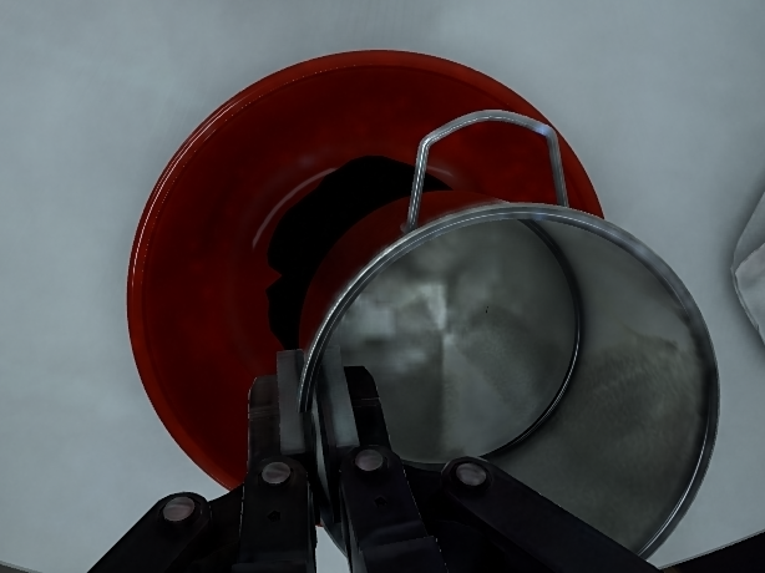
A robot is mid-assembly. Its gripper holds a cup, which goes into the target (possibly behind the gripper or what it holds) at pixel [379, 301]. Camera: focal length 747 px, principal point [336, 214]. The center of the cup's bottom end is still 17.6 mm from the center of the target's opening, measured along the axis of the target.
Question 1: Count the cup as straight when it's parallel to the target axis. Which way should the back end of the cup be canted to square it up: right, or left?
It should be canted right.

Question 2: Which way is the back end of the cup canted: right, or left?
It's canted left.

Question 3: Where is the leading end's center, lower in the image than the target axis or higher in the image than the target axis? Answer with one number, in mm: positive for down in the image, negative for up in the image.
6.4
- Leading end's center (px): [443, 333]
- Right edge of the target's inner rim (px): [601, 294]
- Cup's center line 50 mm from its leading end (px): [491, 392]
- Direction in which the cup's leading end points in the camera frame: [-0.09, -0.13, 0.99]
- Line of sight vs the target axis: 18 degrees
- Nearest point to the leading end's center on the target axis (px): [389, 315]
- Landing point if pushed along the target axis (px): [429, 318]
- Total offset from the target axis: 18.0 mm
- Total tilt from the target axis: 2 degrees
